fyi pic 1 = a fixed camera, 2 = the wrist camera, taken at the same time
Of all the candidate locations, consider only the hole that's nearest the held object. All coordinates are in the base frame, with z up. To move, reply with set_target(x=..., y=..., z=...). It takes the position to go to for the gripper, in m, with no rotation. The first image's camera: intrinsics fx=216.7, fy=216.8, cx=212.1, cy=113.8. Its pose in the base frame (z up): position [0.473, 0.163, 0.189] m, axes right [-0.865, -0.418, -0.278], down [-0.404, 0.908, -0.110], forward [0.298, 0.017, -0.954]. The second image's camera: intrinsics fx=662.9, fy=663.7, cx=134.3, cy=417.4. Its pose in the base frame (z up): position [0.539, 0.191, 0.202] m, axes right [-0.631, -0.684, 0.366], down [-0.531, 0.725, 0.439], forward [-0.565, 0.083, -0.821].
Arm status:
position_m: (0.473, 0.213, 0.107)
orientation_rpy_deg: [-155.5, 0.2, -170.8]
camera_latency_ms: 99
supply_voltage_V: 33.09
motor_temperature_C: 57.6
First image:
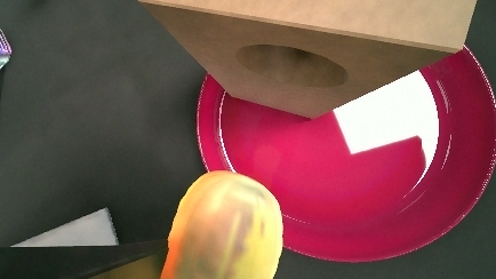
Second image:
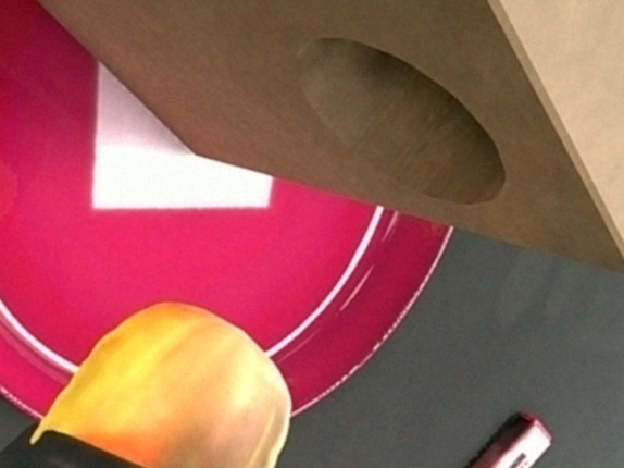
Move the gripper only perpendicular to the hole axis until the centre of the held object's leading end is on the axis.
set_target(x=0.470, y=0.213, z=0.102)

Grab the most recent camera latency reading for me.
99 ms
